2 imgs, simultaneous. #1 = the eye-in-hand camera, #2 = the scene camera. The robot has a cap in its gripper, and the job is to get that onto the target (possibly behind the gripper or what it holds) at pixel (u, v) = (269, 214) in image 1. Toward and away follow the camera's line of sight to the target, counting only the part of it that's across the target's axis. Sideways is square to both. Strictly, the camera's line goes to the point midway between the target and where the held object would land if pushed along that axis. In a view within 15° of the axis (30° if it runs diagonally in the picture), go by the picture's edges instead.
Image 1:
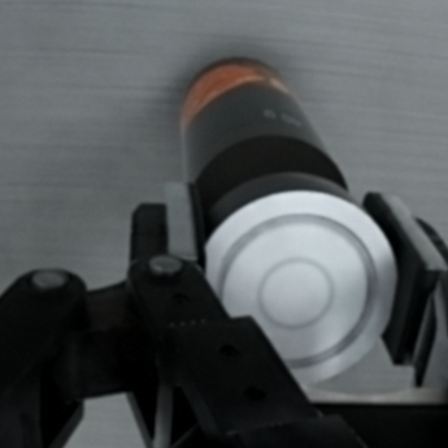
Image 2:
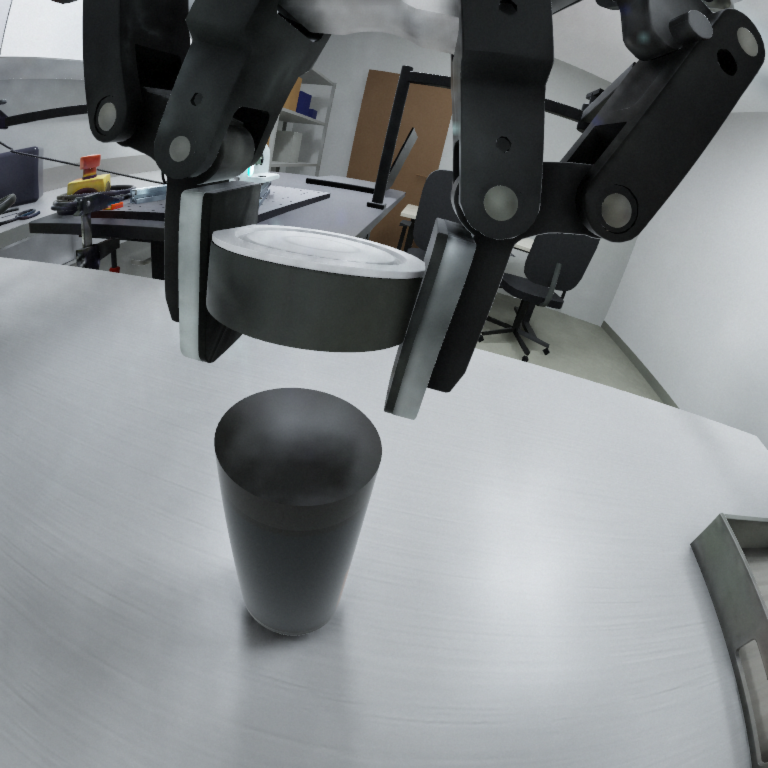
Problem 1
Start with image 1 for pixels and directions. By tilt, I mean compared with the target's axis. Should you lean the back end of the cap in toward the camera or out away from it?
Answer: away

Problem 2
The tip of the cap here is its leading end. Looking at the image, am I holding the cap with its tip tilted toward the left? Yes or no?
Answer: Yes

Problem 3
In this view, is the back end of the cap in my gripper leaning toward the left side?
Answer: No

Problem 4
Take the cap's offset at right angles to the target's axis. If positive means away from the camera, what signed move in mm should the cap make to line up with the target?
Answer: +3 mm

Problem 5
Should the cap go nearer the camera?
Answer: No
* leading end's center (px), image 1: [285, 268]
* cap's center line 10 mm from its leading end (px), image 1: [293, 288]
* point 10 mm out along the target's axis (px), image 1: [275, 232]
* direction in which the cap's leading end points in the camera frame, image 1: [0.05, -0.42, 0.90]
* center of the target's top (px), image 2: [298, 437]
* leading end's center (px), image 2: [310, 307]
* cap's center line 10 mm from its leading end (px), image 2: [318, 257]
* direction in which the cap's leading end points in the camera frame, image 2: [-0.22, 0.86, 0.46]
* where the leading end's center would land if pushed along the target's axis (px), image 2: [297, 430]
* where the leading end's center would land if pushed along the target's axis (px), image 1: [267, 205]
